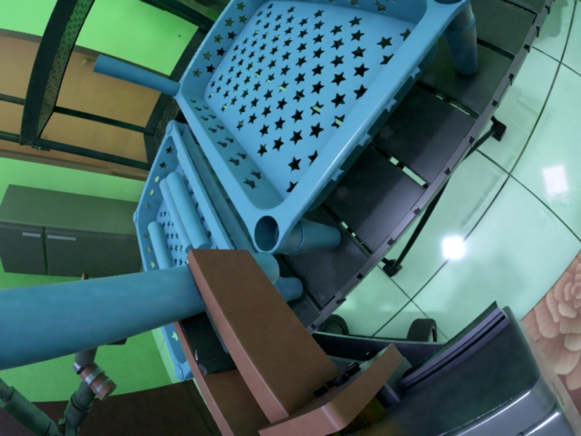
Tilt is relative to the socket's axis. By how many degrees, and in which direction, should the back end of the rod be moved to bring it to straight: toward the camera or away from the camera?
7°, away from the camera
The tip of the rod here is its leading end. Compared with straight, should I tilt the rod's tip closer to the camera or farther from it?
Closer to the camera.
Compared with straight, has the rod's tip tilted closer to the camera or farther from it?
Farther from the camera.
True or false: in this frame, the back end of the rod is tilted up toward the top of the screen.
False
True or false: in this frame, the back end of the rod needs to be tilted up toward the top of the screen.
True
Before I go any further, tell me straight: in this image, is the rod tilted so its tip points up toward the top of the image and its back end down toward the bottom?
Yes
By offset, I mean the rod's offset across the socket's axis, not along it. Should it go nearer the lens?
No
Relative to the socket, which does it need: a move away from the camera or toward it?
away
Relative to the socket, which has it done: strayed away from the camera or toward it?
toward
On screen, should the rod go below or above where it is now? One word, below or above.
above
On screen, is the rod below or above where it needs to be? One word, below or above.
below
